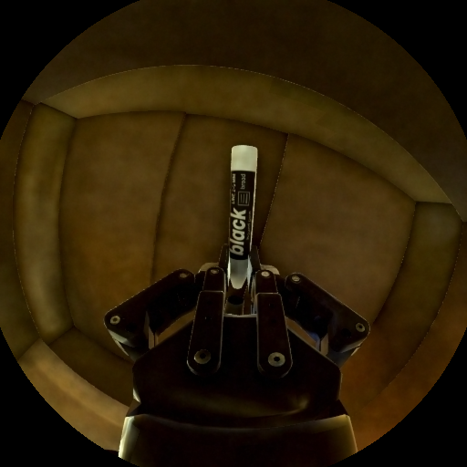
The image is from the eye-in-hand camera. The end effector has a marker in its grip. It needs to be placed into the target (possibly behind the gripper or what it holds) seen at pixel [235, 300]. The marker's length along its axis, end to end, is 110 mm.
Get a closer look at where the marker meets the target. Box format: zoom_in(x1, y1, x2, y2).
zoom_in(190, 220, 290, 320)
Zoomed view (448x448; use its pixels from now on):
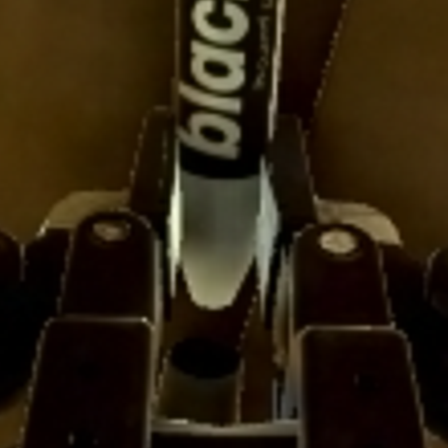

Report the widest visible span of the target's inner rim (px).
74 px

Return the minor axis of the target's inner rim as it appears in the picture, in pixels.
38 px

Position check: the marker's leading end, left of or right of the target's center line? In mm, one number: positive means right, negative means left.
-0.1

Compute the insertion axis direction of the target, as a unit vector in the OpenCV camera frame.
[-0.12, 0.98, 0.18]

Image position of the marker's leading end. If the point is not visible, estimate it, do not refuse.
(212, 296)

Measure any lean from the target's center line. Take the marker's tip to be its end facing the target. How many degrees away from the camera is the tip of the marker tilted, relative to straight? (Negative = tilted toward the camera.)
5.5°

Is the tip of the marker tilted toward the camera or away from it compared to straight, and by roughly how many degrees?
Away from the camera, 5.5°

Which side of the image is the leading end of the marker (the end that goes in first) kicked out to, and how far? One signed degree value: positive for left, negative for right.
-3.8°

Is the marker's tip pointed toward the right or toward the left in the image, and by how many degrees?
Toward the right, 3.8°

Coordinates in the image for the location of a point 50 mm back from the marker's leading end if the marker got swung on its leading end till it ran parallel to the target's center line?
(248, 37)

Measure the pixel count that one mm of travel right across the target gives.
5.1

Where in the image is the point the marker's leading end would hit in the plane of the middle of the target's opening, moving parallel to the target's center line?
(203, 359)
